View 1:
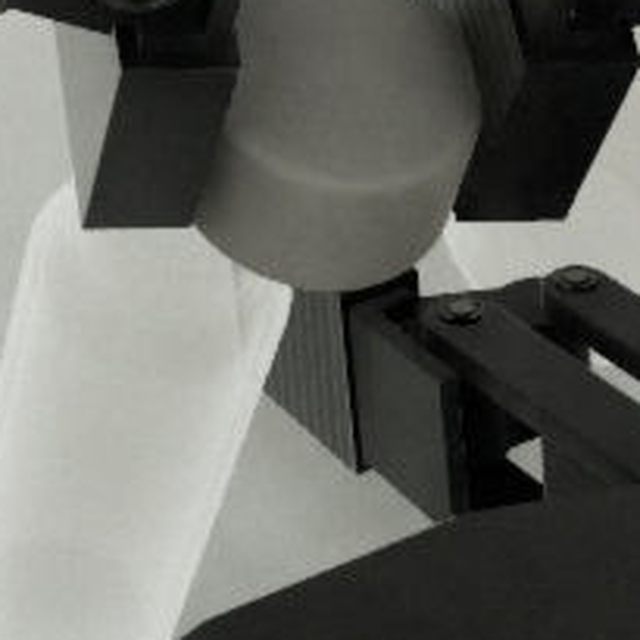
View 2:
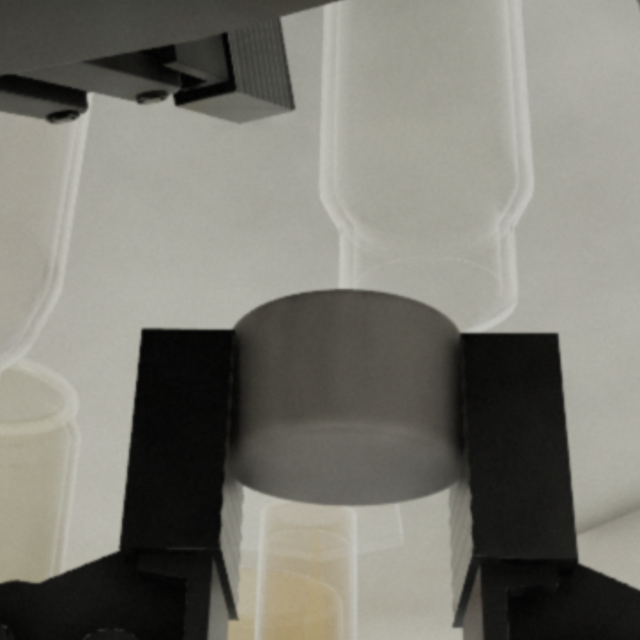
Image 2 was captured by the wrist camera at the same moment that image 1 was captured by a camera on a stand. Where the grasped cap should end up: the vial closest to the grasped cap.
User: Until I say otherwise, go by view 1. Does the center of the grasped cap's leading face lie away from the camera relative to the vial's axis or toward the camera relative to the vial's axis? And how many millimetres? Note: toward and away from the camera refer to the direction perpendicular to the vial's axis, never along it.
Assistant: toward, 0.4 mm

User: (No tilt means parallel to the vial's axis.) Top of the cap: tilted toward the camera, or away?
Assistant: Away

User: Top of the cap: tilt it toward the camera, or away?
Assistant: Toward
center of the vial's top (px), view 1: [186, 172]
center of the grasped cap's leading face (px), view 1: [309, 176]
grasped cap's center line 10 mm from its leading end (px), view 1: [335, 88]
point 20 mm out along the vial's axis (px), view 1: [233, 6]
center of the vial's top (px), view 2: [428, 313]
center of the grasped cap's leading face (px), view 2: [344, 339]
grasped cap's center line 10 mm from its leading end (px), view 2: [343, 447]
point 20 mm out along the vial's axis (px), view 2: [434, 523]
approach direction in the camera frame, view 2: [0.05, -0.88, 0.47]
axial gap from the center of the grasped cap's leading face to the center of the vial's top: 4.7 mm
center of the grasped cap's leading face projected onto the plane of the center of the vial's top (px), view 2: [345, 292]
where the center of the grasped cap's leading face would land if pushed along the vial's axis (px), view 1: [297, 212]
